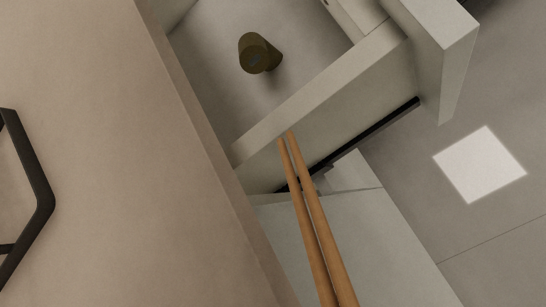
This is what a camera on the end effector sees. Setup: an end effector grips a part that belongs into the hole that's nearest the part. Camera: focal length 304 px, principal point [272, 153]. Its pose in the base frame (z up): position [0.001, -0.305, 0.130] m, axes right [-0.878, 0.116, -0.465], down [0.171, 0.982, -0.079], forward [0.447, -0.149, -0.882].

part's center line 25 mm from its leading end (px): [292, 161]
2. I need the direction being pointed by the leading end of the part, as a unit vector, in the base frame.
[0.38, -0.73, -0.57]
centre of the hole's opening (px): [254, 60]
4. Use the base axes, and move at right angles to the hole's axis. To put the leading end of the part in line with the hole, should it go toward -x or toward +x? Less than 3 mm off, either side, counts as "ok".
+x
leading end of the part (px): [284, 136]
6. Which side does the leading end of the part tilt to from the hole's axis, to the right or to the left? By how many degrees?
2° left
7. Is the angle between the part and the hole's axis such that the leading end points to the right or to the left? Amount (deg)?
2° left
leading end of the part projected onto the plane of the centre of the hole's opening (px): [261, 52]
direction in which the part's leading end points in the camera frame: [-0.15, -0.61, 0.78]
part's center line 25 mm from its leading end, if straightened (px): [291, 161]
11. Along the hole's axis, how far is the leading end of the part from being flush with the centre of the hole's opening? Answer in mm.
Can't tell exactly at this size: about 126 to 159 mm. A closer look would settle it.
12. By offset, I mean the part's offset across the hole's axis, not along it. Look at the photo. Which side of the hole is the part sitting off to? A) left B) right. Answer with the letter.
B
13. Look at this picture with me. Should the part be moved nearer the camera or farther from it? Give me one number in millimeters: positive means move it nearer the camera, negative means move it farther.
-6.3 mm
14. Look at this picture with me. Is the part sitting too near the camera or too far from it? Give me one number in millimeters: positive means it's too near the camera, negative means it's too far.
+6.3 mm
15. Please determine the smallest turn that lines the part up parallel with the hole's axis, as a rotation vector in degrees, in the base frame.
[1, 1, -1]
